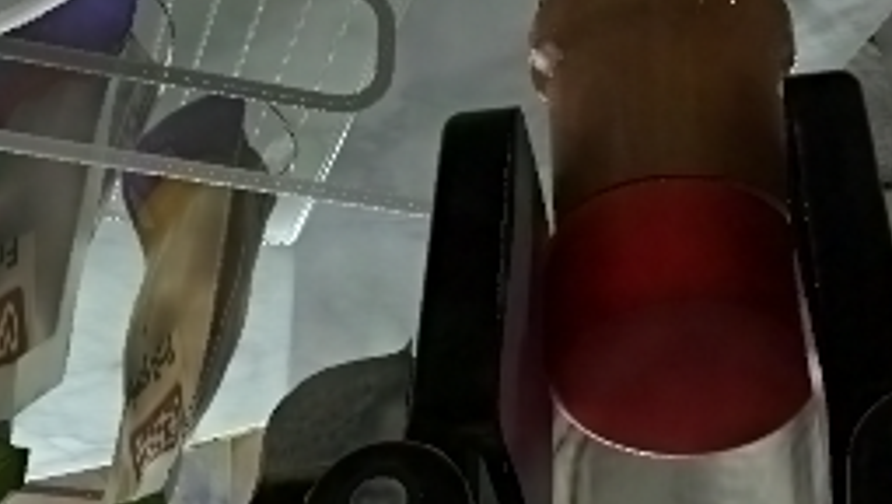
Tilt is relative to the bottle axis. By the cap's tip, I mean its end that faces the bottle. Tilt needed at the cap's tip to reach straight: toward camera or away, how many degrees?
Toward, 12°
